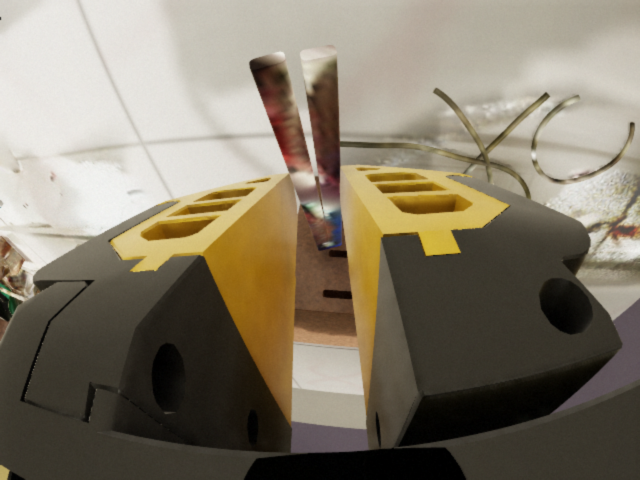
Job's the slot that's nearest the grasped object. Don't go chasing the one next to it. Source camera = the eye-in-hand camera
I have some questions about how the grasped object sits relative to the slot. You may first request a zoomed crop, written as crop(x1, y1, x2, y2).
crop(230, 150, 380, 300)
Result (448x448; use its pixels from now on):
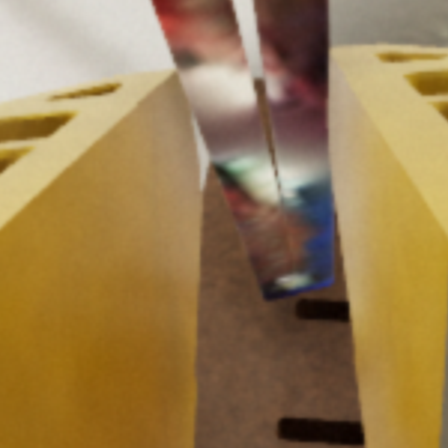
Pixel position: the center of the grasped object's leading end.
(297, 284)
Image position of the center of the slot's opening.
(337, 310)
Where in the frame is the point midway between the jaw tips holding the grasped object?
(265, 126)
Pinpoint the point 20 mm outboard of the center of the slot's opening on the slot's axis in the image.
(331, 226)
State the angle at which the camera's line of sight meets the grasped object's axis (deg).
17
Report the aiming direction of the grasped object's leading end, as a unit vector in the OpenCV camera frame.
[0.08, 0.31, 0.95]
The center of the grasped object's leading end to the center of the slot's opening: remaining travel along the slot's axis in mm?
5 mm
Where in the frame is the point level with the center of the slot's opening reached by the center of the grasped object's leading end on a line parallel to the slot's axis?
(299, 303)
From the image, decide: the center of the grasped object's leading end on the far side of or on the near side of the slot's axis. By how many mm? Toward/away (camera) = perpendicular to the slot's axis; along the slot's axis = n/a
2 mm to the far side
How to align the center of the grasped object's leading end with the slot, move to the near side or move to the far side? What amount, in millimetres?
2 mm to the near side
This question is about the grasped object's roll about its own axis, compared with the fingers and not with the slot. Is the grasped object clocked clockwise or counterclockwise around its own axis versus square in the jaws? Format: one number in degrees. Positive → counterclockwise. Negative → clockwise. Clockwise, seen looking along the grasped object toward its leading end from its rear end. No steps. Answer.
10
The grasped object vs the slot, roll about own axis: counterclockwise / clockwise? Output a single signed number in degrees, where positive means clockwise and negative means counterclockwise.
-19
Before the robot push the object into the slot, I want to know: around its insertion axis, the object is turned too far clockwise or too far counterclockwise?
Too far counterclockwise
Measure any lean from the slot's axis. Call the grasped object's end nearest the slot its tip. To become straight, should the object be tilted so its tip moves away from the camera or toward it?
It should be tilted so its tip moves toward the camera.
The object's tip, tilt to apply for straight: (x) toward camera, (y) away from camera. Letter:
x
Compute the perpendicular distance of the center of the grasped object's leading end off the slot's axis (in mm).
6
